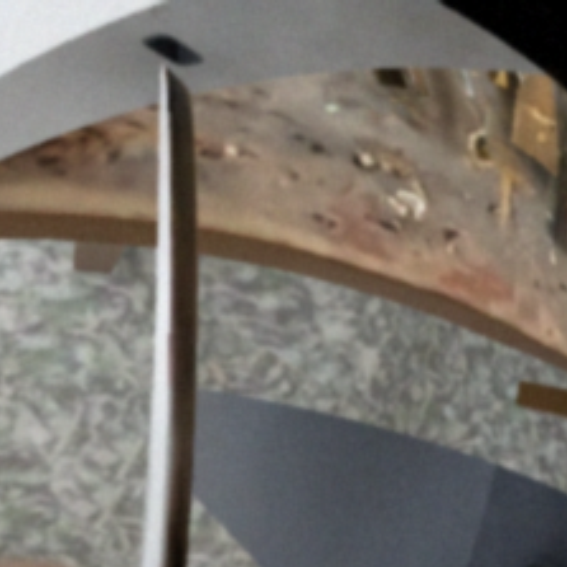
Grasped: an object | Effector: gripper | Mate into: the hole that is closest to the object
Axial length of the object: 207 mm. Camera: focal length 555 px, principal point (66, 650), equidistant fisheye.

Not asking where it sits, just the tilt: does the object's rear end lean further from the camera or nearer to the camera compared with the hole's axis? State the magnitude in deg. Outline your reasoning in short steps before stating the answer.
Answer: If it were straight, the object would be seen about 59° from end-on
It's seen about 51° from end-on
Its rear end leans 59 - 51 = 8° nearer to the camera, so its leading end points further from the camera
Answer: 8° nearer

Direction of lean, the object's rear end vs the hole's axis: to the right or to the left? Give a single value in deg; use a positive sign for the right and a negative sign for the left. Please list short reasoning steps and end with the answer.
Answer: Leading end at (176, 77)
50 mm back along its center line: (176, 328)
If it were straight, that would be at (177, 335)
The difference has a component of 1.1 px to the left
At about 6.33 px/mm, that's 1.1 / 6.33 = 0.2 mm
Its rear end leans asin(0.2 / 50) = 0° that way
Answer: 0

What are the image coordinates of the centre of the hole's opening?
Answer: (173, 50)

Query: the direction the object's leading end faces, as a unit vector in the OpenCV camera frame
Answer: [0.03, -0.94, -0.35]

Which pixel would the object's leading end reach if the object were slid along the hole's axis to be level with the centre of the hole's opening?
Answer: (174, 46)
